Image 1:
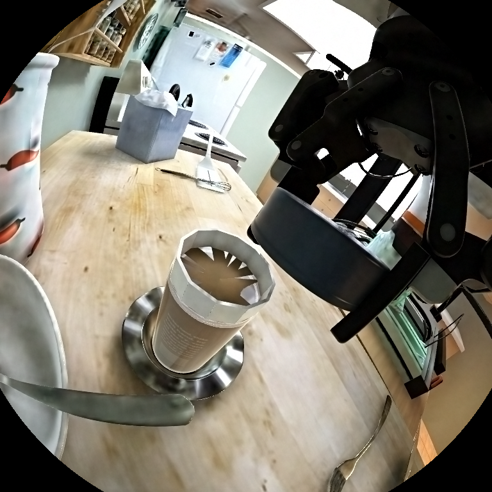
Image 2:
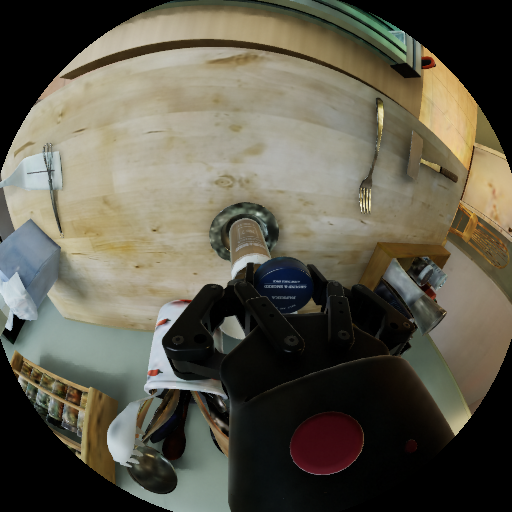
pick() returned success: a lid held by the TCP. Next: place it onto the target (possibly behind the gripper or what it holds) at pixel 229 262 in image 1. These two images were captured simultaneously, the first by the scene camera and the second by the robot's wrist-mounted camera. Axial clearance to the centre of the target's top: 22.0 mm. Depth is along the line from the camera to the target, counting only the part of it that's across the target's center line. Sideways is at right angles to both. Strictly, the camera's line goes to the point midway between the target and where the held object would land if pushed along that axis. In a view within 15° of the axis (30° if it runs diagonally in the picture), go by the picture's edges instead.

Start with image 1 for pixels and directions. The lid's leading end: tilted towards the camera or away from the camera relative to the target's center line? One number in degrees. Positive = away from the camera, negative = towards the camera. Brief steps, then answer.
Leading end at (311, 260)
10 mm back along its center line: (327, 239)
If it were straight, that would be at (328, 241)
The difference has a component of 1.7 px away from the camera
At about 0.93 px/mm, that's 1.7 / 0.93 = 1.8 mm
Its tail end leans asin(1.8 / 10) = 10° that way, so its leading end points towards the camera
Answer: -10
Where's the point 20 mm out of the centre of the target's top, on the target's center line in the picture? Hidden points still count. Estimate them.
(251, 225)
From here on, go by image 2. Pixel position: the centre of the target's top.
(255, 280)
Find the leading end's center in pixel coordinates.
(281, 282)
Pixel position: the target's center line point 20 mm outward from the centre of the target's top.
(258, 295)
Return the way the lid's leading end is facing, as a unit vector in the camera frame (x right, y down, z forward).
[-0.02, -0.47, 0.88]
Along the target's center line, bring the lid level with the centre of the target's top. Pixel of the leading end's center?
(275, 266)
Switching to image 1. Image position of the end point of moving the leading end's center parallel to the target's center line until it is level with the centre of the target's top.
(278, 295)
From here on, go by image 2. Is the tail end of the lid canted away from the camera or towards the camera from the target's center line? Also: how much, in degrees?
9° towards
